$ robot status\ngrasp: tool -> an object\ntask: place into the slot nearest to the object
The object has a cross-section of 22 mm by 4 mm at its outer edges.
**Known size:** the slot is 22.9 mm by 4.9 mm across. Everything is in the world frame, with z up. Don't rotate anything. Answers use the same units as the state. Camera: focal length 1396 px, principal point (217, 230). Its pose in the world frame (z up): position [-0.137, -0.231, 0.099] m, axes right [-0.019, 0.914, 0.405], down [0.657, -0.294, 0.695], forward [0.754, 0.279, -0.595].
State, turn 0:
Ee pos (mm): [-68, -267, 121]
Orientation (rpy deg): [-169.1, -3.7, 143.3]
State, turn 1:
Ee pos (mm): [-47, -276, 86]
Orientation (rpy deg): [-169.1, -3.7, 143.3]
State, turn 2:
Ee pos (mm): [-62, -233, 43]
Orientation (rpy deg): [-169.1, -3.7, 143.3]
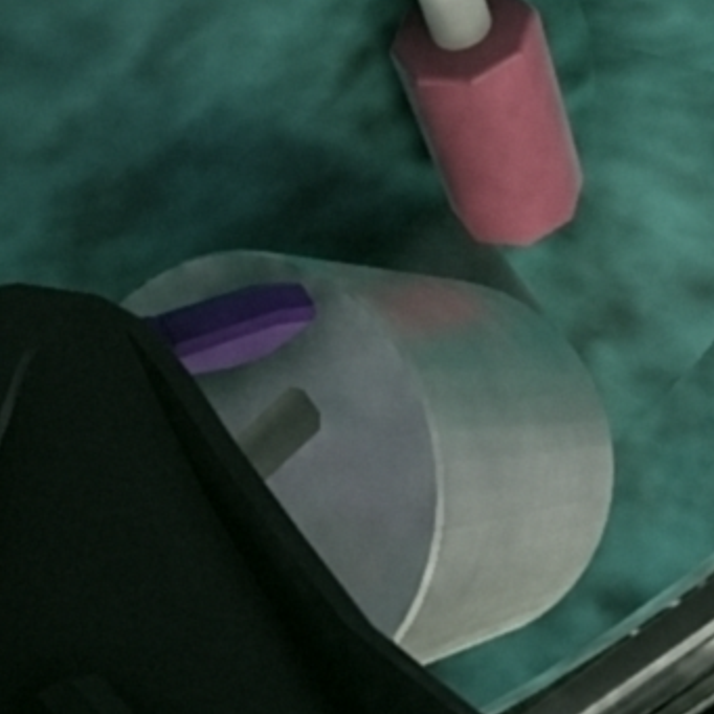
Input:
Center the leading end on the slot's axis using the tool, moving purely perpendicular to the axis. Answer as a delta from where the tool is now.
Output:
[7, -5, 7]

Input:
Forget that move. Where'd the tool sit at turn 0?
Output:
[-68, -267, 121]

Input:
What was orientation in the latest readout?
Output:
[-169.1, -3.7, 143.3]

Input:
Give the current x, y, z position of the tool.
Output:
[-62, -233, 43]

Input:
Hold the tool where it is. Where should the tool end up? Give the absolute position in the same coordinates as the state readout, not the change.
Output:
[-62, -233, 43]
